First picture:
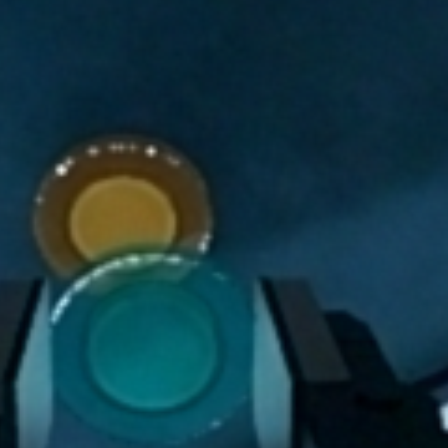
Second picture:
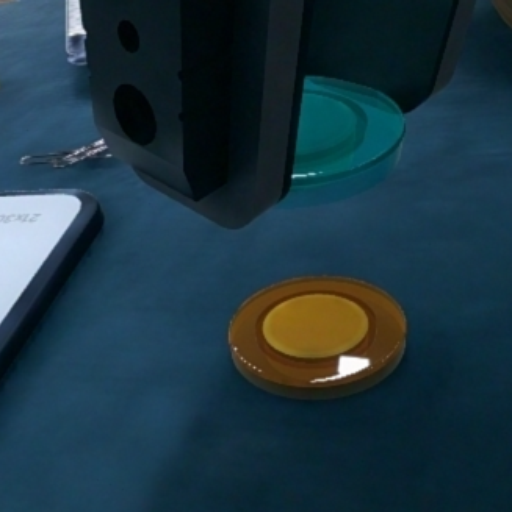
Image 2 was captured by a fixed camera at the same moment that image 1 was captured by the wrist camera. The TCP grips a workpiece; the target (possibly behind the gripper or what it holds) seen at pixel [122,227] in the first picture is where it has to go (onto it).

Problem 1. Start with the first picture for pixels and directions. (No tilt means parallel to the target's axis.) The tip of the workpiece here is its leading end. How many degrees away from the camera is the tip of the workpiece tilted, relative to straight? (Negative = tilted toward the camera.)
6°
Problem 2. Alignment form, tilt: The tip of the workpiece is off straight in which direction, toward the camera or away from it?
The tip is off straight by 6° away from the camera.
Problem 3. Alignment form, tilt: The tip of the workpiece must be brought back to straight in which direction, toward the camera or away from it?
The tip must be brought back 6° toward the camera.
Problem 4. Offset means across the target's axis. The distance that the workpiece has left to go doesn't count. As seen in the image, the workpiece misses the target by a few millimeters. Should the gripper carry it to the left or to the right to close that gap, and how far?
To the left, 4 mm
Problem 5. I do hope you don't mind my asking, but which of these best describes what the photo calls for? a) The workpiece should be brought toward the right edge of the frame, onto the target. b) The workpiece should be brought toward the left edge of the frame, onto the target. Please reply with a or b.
b
